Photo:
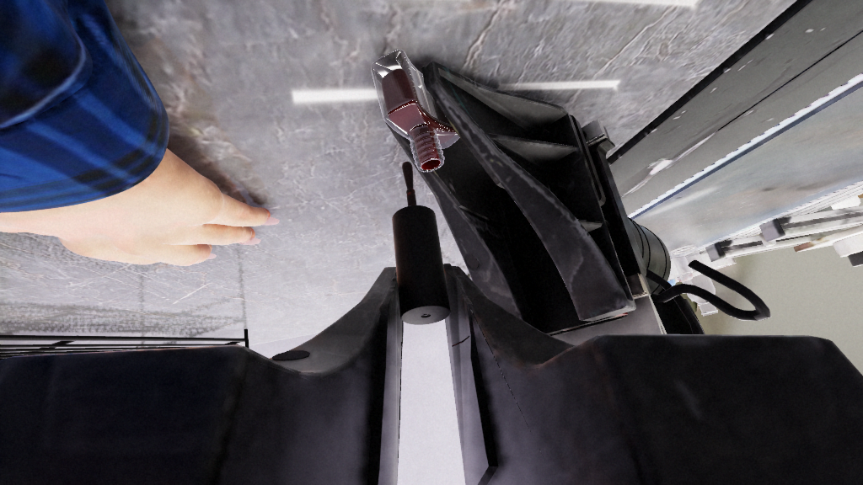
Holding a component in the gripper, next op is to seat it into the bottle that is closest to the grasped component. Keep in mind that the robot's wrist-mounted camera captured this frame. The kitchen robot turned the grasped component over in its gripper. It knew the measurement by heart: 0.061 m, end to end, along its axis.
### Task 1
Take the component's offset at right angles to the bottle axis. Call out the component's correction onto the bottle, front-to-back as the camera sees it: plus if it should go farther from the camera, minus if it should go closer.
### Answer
+7.8 mm

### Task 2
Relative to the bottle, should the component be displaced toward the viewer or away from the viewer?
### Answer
Away from the viewer

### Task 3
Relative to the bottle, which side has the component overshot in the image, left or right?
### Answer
Left

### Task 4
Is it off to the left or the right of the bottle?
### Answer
left

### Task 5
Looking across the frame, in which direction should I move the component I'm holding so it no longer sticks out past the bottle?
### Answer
To the right.

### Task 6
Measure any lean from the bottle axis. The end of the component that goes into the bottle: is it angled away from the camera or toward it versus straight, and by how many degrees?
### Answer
Away from the camera, 14°

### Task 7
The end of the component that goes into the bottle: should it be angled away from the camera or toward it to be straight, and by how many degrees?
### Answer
Toward the camera, 14°

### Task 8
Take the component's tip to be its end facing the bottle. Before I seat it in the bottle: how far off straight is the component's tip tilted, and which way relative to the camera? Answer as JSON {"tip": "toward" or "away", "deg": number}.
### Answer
{"tip": "away", "deg": 14}

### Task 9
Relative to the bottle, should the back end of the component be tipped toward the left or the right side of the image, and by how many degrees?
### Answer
Toward the right side, 4 degrees

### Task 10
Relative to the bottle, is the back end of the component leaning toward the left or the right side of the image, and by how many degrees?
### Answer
Toward the left side, 4 degrees
